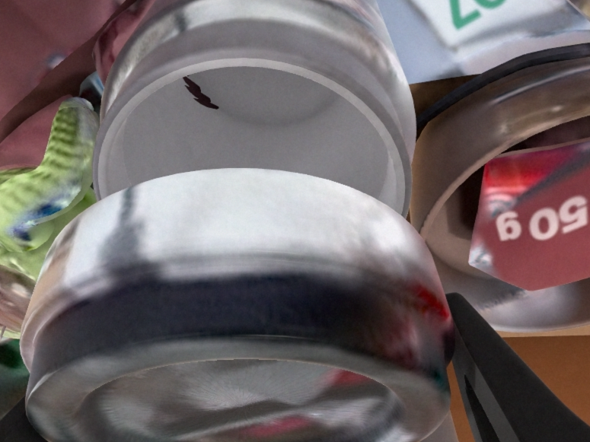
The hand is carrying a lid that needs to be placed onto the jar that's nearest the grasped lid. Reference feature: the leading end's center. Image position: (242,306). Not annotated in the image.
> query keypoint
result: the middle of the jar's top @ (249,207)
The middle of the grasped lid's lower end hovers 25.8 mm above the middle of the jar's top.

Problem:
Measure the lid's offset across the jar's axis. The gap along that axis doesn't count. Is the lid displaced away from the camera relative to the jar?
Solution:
Yes

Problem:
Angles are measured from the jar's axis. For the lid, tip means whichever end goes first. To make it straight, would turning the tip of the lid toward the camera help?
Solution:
No

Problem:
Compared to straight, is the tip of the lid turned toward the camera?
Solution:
Yes

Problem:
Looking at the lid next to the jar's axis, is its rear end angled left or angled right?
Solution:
Right

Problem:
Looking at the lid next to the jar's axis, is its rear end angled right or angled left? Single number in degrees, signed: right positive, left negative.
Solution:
5
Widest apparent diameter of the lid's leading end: 390 px
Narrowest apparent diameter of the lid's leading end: 217 px
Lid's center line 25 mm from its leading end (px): (241,417)
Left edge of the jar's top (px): (91,189)
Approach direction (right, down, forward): [0.06, -0.69, 0.72]
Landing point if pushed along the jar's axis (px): (250,231)
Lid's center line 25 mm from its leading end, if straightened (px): (230,410)
